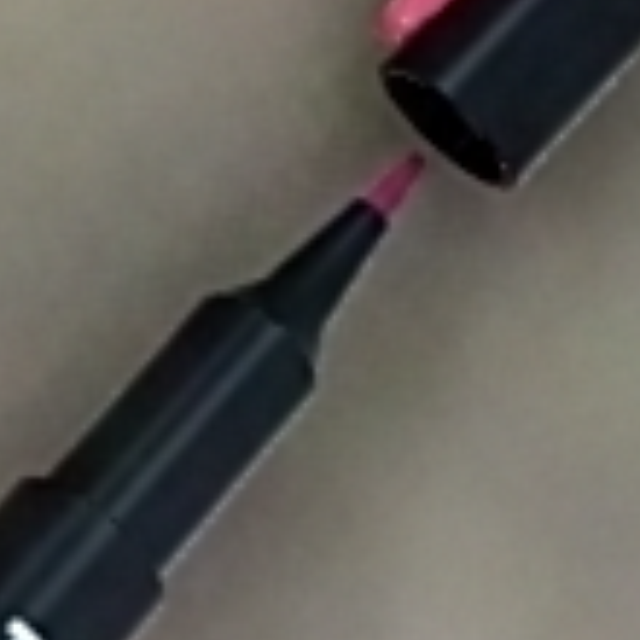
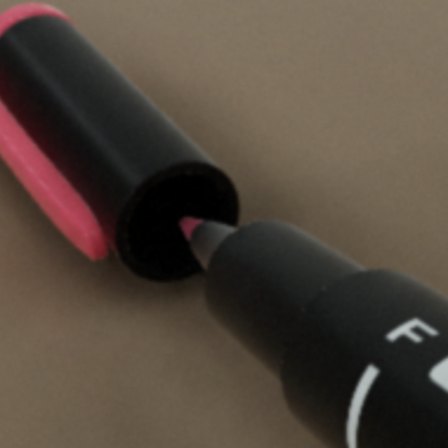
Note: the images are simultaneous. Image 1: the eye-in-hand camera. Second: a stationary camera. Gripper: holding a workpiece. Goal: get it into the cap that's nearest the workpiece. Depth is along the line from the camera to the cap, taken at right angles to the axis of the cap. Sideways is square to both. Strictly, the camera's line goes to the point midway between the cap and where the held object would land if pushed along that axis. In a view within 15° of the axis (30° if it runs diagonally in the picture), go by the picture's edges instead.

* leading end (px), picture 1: (421, 155)
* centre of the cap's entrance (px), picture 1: (445, 128)
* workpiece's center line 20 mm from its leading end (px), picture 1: (211, 399)
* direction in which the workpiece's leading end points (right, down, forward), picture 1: [0.63, -0.69, 0.35]
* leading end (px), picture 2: (183, 221)
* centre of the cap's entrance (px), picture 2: (179, 224)
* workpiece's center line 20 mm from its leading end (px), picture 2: (288, 300)
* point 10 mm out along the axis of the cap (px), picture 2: (235, 287)
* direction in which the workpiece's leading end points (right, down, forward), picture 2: [-0.35, -0.24, 0.91]
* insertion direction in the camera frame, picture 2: [-0.42, -0.45, 0.79]
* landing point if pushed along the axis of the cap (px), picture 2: (170, 206)
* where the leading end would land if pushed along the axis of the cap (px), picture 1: (451, 123)

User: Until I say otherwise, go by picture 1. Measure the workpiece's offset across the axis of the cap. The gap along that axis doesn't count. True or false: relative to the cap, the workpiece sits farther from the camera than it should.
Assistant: False

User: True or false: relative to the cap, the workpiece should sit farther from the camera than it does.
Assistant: True

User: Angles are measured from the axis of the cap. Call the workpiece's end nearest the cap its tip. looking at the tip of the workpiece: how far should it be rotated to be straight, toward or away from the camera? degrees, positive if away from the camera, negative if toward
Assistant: -14.4°

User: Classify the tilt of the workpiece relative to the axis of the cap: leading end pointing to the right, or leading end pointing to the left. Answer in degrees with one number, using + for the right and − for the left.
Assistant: -2.3

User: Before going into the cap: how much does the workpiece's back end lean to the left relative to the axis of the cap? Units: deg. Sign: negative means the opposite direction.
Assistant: -2.3
